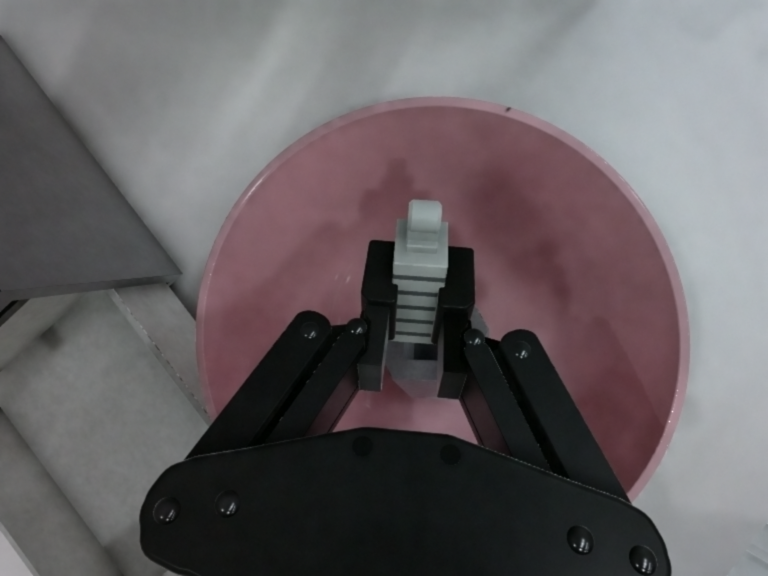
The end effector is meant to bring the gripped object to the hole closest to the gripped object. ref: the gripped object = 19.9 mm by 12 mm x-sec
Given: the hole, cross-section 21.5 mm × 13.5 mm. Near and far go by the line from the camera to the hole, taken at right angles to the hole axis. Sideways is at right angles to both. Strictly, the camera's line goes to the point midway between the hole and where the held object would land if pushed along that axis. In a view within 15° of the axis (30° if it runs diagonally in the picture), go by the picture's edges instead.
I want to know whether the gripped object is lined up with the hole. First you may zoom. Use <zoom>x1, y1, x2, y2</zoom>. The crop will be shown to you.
<zoom>280, 110, 580, 410</zoom>
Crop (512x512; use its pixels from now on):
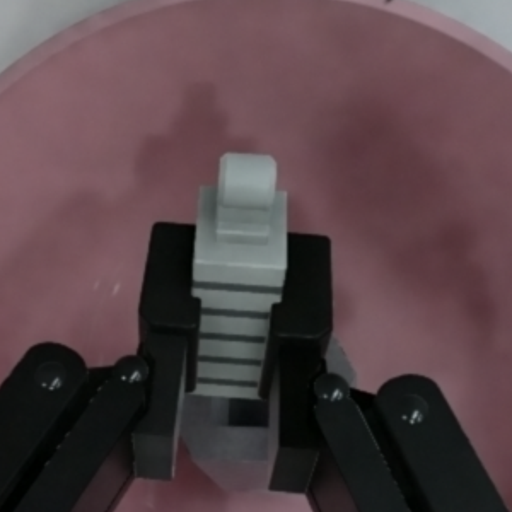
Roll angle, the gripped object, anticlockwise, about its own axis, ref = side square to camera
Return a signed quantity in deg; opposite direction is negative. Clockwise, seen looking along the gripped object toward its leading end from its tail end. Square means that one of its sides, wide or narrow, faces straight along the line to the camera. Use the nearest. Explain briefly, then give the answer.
Across its leading end, its midline runs from [190, 341] to [266, 346]
Square to the camera, that would run from [190, 339] to [266, 348]
So it's rolled about 3° anticlockwise
Final answer: 3
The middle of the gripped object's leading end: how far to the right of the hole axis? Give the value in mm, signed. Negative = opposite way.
-1.4
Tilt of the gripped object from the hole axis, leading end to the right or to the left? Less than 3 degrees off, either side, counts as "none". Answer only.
left
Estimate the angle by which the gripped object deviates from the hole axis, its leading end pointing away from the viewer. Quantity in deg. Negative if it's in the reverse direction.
-14
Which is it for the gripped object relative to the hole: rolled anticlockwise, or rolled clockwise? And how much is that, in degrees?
anticlockwise, 1 degree
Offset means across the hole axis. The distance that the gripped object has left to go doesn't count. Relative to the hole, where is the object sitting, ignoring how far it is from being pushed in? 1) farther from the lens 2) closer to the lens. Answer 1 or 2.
2
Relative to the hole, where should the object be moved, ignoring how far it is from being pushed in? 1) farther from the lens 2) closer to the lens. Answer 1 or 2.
1
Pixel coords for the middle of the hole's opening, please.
[249, 370]
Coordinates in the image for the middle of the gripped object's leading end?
[228, 343]
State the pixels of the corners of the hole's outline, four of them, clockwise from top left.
[216, 314], [287, 315], [283, 428], [209, 425]
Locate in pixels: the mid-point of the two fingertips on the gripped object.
[237, 258]
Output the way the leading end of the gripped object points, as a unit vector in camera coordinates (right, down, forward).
[-0.02, 0.61, 0.80]
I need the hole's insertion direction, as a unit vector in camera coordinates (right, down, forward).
[0.18, 0.31, 0.93]
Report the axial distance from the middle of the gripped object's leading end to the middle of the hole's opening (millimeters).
27.6 mm
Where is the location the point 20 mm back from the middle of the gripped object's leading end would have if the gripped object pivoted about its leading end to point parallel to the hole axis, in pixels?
[209, 304]
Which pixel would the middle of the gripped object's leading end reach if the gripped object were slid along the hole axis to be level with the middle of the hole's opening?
[247, 384]
